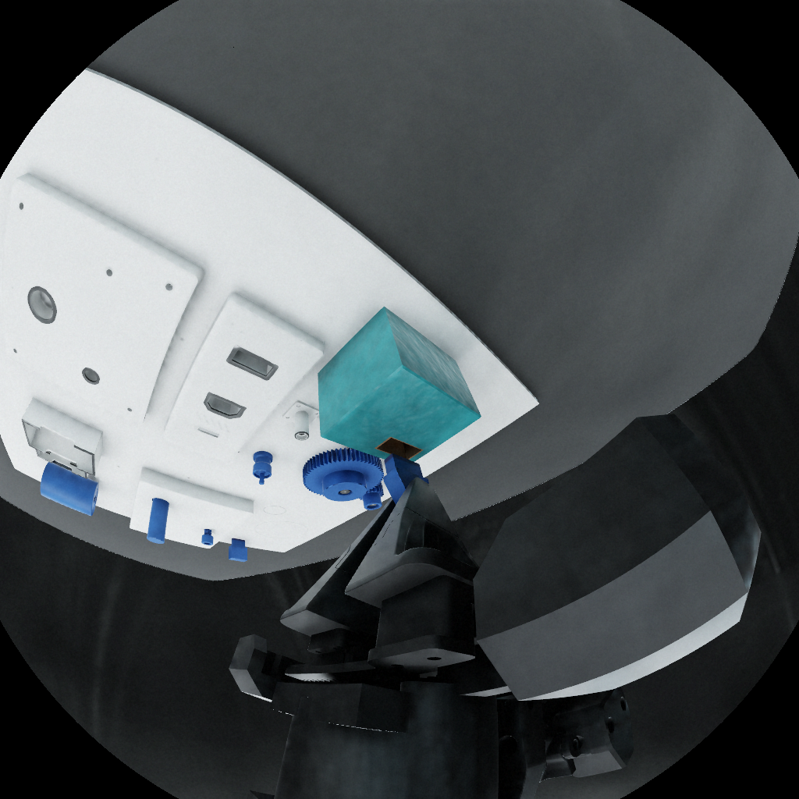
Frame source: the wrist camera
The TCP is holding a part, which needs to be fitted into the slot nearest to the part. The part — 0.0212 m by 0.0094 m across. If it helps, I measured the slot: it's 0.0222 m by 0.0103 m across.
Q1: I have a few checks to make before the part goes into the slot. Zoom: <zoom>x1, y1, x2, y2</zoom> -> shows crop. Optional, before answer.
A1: <zoom>350, 420, 450, 520</zoom>
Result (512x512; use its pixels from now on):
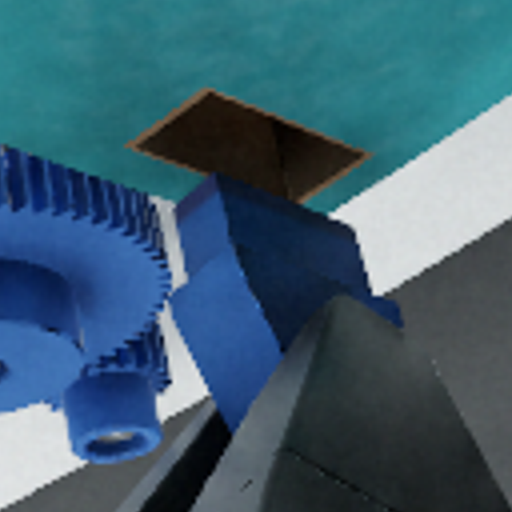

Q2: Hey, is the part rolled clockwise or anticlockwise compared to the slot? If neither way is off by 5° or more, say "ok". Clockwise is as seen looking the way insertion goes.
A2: ok

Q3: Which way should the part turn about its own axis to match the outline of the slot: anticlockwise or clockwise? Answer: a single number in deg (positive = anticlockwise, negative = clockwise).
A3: -3

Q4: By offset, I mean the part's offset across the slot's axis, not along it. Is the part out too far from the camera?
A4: Yes

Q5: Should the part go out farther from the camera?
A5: No

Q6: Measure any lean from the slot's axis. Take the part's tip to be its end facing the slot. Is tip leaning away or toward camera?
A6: away

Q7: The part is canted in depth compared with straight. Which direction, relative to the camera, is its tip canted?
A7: Away from the camera
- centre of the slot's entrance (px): (253, 151)
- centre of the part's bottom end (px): (265, 217)
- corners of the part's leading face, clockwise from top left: (171, 208), (215, 170), (354, 226), (311, 260)
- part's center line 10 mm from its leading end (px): (285, 302)
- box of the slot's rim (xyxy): [134, 92, 365, 203]
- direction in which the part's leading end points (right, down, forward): [-0.18, -0.66, 0.73]
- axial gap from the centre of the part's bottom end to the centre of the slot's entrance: 5.5 mm
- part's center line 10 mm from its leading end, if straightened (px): (287, 308)
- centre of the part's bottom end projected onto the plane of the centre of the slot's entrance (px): (254, 170)
